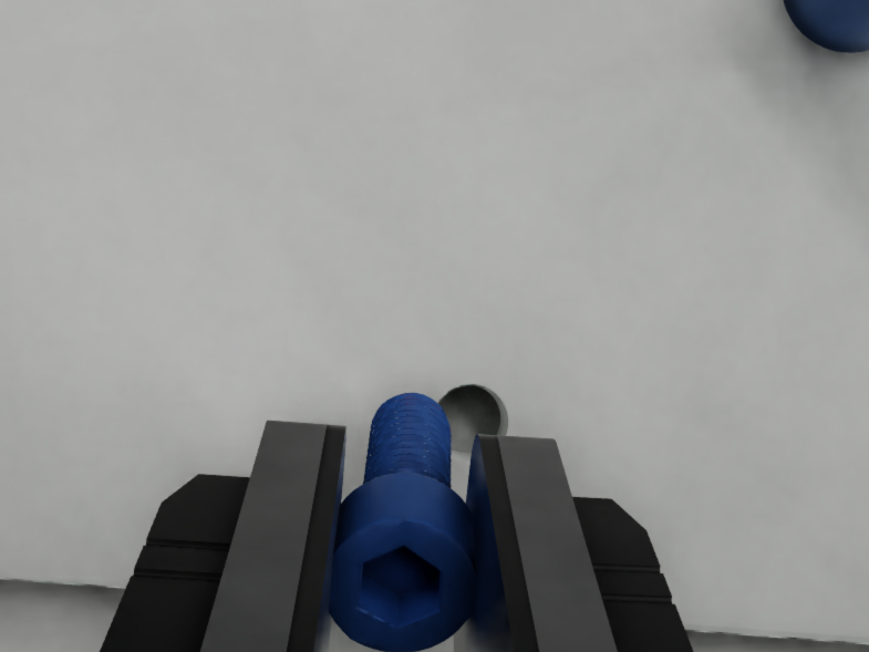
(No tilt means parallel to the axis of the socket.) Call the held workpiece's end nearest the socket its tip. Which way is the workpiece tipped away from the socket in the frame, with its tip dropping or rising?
rising

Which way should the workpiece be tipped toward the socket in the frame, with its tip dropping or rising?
dropping

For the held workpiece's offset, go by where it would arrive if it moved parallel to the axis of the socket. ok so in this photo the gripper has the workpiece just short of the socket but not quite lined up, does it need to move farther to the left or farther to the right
farther to the right

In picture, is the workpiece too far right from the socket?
No

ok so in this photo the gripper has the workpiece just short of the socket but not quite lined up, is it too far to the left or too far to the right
too far to the left
